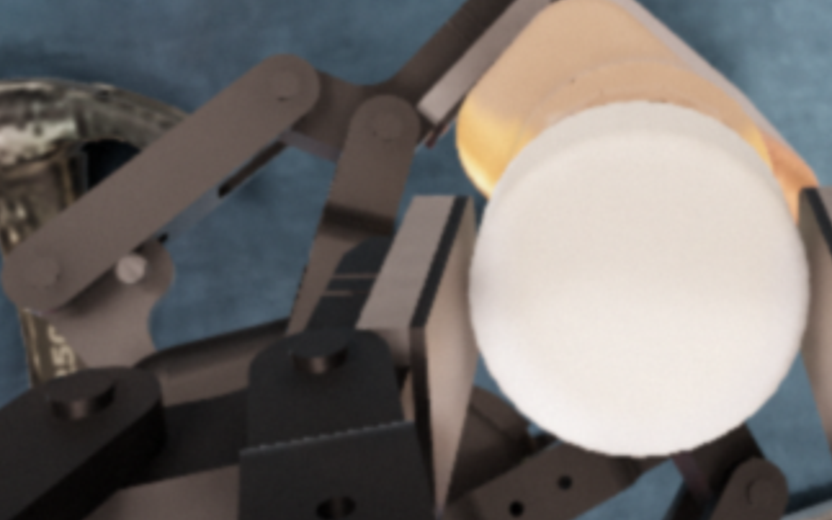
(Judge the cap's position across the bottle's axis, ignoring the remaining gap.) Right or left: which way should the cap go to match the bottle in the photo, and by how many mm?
Right, 1 mm
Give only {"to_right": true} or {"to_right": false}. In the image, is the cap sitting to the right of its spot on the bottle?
{"to_right": false}
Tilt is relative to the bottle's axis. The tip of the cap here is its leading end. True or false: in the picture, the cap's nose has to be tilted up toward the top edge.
False
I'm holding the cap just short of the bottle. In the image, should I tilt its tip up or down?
Down
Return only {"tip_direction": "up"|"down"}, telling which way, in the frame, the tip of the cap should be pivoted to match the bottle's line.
{"tip_direction": "down"}
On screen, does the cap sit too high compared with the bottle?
No
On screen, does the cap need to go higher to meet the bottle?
Yes
